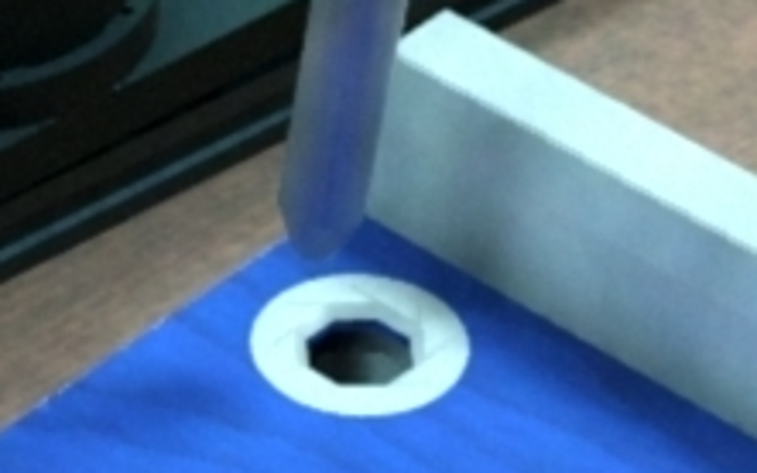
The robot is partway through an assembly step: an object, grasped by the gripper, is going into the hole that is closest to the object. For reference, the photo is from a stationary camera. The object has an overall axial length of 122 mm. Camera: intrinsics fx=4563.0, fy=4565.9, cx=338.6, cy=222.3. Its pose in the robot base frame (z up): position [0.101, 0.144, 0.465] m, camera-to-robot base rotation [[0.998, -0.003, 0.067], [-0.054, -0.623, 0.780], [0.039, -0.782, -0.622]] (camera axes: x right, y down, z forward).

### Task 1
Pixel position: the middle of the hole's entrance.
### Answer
[360, 343]
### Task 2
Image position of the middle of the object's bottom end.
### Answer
[313, 252]
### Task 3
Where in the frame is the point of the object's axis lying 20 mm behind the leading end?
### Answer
[351, 47]
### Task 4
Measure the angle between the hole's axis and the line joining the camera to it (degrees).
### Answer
50°
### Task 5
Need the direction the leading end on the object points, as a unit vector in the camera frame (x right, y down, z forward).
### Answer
[-0.15, 0.80, 0.58]
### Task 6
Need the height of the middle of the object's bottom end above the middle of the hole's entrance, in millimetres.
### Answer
11.8 mm
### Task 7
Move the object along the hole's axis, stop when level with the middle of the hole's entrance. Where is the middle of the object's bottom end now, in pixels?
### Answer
[308, 363]
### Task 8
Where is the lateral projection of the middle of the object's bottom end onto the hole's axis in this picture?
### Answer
[366, 232]
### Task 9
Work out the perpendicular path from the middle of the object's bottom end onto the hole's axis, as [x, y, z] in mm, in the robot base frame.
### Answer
[4.4, 2.5, 0.0]
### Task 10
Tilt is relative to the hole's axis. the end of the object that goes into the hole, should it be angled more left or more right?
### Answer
right
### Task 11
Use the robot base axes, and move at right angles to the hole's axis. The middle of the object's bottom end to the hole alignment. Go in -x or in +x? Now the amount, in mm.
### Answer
+x, 4.4 mm
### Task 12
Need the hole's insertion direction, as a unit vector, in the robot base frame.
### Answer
[0.00, 0.00, -1.00]
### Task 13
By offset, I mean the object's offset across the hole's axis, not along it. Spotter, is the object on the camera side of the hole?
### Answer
Yes
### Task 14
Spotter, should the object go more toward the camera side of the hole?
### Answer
No
